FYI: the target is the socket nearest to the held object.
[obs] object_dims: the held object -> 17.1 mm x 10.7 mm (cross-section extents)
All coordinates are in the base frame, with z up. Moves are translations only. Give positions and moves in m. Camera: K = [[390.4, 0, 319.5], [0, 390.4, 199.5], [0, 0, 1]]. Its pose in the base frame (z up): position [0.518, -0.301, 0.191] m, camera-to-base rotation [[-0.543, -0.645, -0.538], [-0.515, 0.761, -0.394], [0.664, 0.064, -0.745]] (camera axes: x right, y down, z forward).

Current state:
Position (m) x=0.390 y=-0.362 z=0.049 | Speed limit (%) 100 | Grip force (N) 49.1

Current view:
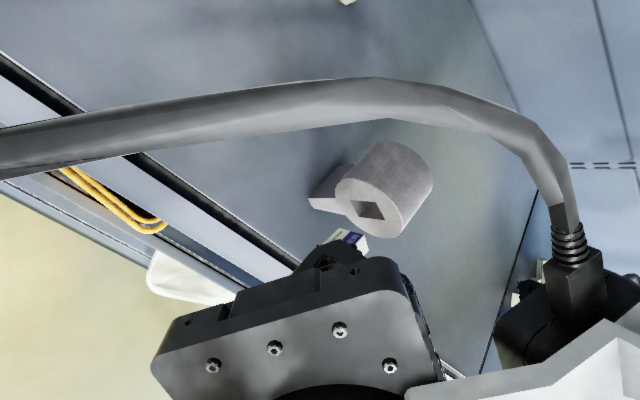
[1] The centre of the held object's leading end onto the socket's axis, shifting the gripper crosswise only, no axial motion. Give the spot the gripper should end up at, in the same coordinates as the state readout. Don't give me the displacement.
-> x=0.392 y=-0.362 z=0.045
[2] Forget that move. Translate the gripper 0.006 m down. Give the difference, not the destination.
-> x=0.000 y=0.000 z=-0.006
